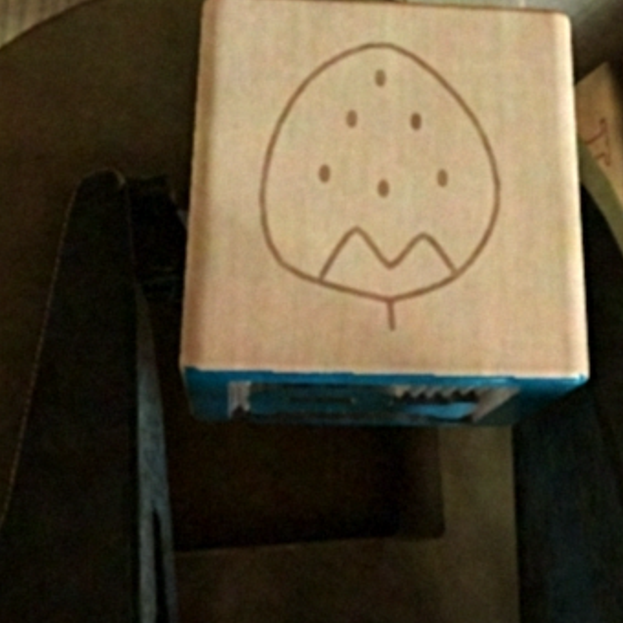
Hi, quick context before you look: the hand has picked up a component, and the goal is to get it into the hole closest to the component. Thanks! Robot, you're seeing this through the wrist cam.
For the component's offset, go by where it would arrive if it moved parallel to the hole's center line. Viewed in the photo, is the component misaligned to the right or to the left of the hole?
Right

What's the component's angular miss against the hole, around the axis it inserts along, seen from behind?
4.4 degrees clockwise

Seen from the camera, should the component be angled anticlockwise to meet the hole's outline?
Yes

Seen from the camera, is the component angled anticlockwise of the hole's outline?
No

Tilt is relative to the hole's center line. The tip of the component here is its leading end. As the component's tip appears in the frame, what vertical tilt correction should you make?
Tip tilted up

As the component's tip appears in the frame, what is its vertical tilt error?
Tip tilted down

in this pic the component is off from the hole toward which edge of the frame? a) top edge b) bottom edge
a

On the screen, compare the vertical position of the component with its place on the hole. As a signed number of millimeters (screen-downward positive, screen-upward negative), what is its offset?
-9.2 mm

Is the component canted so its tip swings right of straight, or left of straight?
Right
